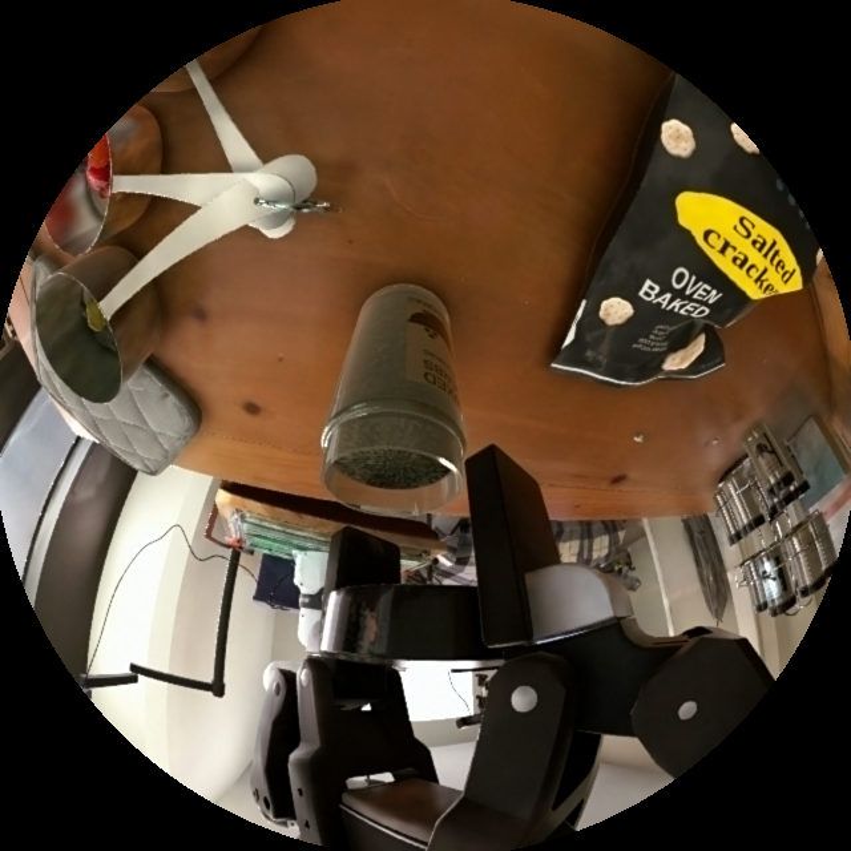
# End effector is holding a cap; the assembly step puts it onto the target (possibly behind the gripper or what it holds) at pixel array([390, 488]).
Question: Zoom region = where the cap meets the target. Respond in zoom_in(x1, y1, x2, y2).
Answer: zoom_in(170, 380, 600, 810)
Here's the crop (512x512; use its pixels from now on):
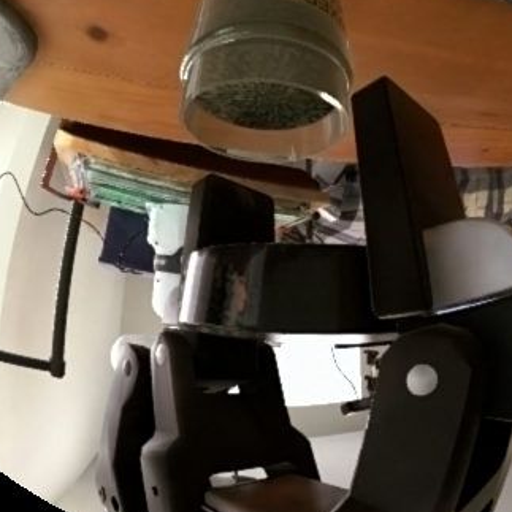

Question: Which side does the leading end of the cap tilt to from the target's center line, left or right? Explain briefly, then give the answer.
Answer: Leading end at [308, 277]
10 mm back along its center line: [307, 328]
If it were straight, that would be at [309, 328]
The difference has a component of 2.9 px left
At about 5.72 px/mm, that's 2.9 / 5.72 = 0.5 mm
Its back end leans asin(0.5 / 10) = 3° that way, so its leading end points right
So: Right

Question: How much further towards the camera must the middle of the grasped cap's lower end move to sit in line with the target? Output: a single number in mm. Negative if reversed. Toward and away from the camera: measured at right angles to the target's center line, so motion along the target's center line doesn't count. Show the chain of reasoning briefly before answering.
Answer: Leading end at [308, 277], target at [263, 129]
Gap along the axis ≈ 34.0 mm
Pushed straight on, it lands at [306, 121]
Its miss has a component of 9.4 px closer to the camera
Scale that way ≈ 2.12 px/mm
Offset = 9.4 / 2.12 = 4.4 mm
So: -4.4

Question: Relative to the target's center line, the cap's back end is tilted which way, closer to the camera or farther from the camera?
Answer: Closer

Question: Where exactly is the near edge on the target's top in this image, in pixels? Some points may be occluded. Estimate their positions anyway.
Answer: [259, 77]

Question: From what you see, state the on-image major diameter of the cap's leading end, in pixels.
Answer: 246 px

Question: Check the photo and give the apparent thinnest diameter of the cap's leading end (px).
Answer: 54 px

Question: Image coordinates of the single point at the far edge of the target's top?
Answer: [266, 163]

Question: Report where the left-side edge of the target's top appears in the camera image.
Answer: [179, 125]

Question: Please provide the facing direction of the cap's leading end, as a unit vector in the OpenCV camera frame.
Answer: [0.03, -0.67, 0.75]

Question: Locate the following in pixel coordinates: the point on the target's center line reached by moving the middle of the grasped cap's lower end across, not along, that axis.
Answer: [256, 278]
